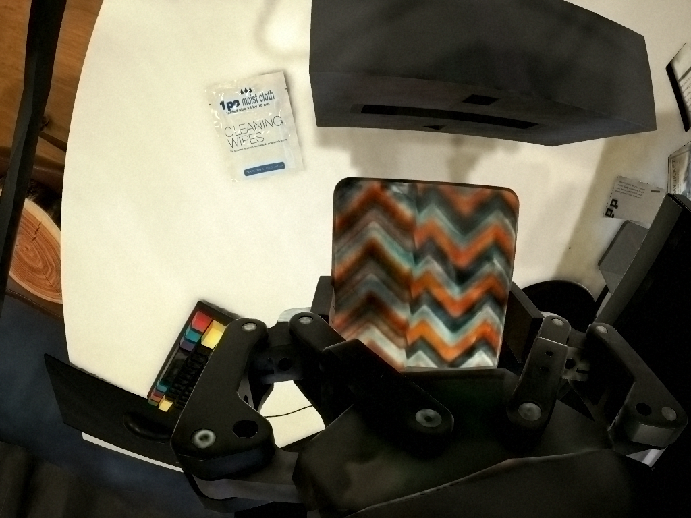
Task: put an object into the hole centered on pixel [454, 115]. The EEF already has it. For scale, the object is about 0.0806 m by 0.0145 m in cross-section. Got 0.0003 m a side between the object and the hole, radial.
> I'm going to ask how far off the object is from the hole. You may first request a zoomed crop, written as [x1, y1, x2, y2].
[230, 70, 630, 470]
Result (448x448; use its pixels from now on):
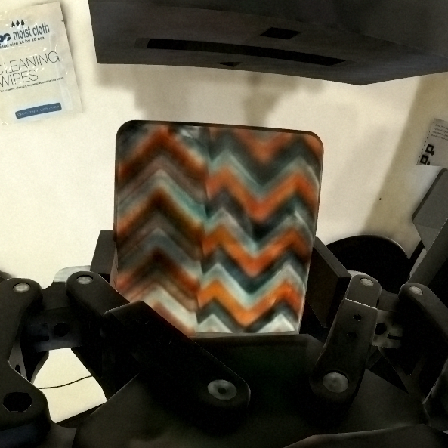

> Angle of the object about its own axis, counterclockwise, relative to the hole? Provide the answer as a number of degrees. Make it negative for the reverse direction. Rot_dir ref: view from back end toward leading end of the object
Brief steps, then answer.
Across its leading end, its midline runs from (124, 120) to (312, 132)
Matched to the hole, that would run from (124, 119) to (309, 131)
So it's rolled about 5° counterclockwise
So: 5

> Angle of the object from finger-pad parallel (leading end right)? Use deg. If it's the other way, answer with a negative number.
0

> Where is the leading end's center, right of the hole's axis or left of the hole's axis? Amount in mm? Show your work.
Leading end at (223, 124), hole at (251, 51)
Gap along the axis ≈ 29.9 mm
Pushed straight in, it lands at (223, 48)
Its miss has a component of 28.0 px left
Scale that way ≈ 2.56 px/mm
Offset = 28.0 / 2.56 = 10.9 mm
So: Left, 10.9 mm

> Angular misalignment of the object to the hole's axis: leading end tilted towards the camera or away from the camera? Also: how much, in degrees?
Towards, 1°

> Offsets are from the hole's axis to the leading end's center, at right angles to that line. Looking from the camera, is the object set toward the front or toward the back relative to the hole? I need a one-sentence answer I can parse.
It is set toward the front.

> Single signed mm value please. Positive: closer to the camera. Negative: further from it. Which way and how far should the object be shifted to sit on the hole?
-3.9

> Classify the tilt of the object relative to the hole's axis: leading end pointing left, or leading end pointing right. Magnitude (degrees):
Right, 1°
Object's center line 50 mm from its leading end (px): (215, 251)
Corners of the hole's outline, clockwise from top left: (149, 38), (347, 60), (329, 66), (145, 48)
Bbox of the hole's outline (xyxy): [145, 38, 347, 66]
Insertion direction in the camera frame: [0.01, -0.98, -0.18]
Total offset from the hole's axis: 11.6 mm
